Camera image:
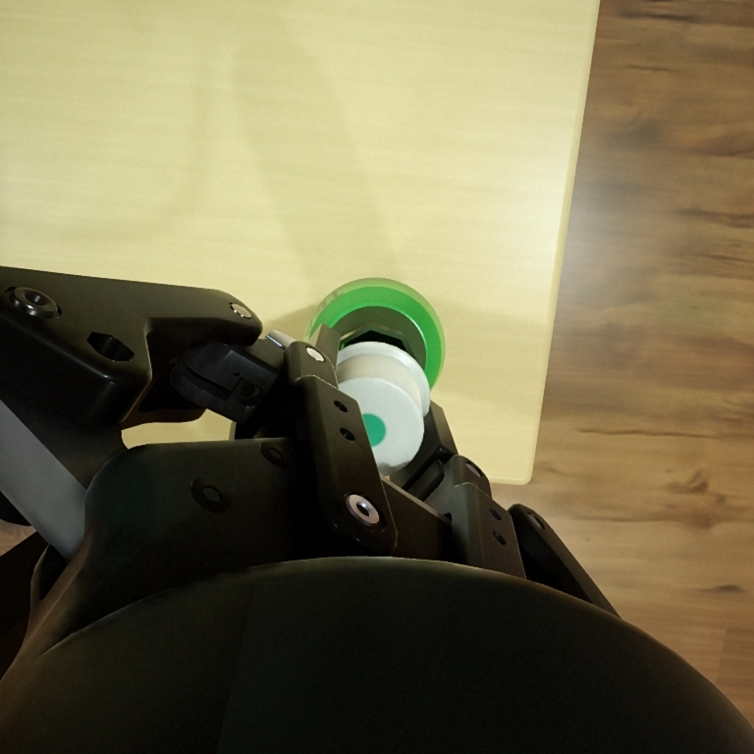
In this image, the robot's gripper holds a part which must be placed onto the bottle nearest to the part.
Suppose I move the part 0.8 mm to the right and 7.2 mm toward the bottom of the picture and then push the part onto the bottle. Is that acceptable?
No. That move goes the wrong way. Tilt the part's rear end 2° to the right and 11° toward the top of the picture, pivoting on its leading end. Shift the part 0.8 mm to the right and 7.2 mm toward the top of the picture. Then push it straight on.
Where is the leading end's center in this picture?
[371, 397]
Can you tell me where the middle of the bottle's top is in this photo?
[374, 371]
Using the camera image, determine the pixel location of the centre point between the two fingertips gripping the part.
[365, 389]
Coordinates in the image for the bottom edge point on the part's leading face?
[372, 450]
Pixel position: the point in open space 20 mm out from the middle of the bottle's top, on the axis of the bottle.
[374, 382]
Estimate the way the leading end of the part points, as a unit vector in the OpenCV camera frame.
[0.04, -0.34, 0.94]
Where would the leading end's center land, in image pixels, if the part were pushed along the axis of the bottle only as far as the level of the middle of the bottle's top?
[371, 394]
